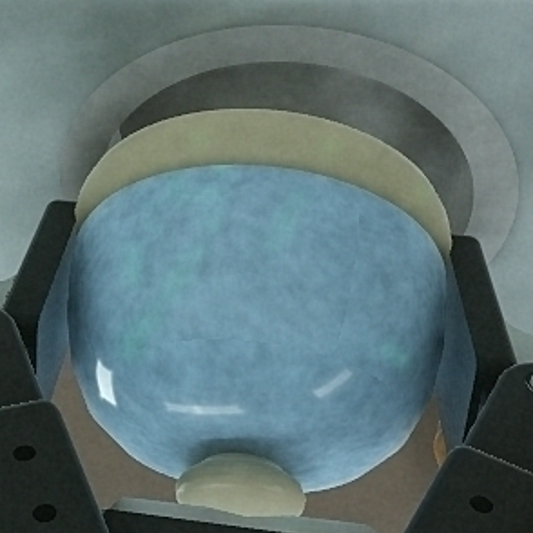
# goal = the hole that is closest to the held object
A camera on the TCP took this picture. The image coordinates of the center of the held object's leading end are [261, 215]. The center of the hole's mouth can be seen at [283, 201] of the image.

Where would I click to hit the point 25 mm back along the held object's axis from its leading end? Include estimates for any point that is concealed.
[251, 345]
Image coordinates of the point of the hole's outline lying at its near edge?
[293, 62]
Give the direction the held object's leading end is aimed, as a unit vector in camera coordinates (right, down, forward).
[0.10, -0.74, 0.66]
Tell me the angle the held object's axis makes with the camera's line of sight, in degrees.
56
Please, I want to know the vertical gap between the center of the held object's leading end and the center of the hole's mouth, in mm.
4
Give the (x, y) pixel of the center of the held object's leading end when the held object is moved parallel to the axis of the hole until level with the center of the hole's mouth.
[262, 199]
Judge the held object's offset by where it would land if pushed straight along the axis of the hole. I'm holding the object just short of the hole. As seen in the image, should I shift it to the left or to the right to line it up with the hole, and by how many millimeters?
To the right, 4 mm
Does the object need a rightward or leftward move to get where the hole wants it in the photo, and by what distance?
Rightward, 4 mm
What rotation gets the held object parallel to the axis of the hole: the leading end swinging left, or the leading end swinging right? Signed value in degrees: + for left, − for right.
1
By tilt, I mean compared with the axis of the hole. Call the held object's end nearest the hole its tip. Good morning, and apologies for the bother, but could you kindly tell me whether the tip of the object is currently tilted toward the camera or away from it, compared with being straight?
Toward
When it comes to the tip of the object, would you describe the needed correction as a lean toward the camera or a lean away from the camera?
Away
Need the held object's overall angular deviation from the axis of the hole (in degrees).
7
